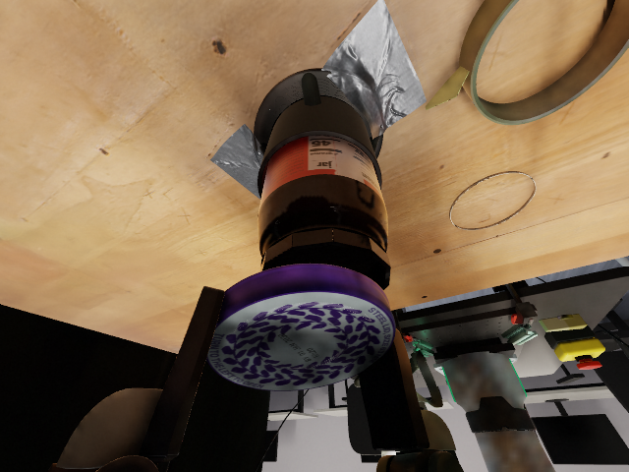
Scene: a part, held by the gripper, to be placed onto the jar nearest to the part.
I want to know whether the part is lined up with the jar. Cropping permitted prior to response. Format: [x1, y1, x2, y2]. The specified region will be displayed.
[110, 110, 460, 460]
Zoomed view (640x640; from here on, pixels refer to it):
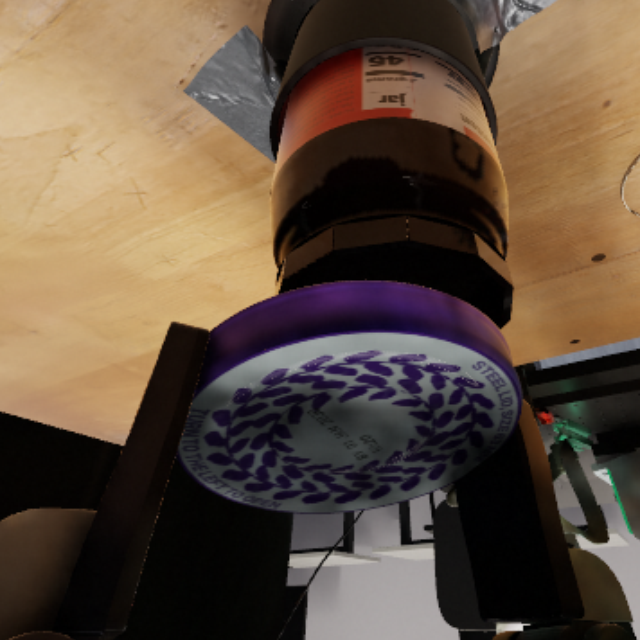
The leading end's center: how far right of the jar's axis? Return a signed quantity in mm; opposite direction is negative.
-9.8
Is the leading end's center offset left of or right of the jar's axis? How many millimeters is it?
Left, 9.8 mm
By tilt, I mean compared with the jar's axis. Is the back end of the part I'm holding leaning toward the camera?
Yes.
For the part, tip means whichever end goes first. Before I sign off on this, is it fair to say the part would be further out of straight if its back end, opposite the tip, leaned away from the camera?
No
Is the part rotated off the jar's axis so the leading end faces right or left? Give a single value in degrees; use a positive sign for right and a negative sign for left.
-6
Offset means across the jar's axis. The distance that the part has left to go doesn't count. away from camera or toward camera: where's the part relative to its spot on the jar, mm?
toward camera, 6.5 mm
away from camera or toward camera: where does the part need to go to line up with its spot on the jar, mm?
away from camera, 6.5 mm
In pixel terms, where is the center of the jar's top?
[393, 318]
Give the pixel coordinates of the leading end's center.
[350, 397]
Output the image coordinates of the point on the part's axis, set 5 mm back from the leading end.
[352, 420]
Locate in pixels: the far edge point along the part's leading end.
[359, 471]
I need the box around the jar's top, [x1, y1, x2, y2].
[273, 240, 513, 368]
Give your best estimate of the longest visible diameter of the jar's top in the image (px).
241 px
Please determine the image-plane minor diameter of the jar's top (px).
127 px
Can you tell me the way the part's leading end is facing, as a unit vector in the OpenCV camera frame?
[-0.12, -0.60, 0.79]
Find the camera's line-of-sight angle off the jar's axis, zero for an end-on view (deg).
60 degrees
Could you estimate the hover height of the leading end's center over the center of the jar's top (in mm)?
22.1 mm
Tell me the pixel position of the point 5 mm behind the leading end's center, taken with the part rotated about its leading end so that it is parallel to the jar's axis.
[350, 423]
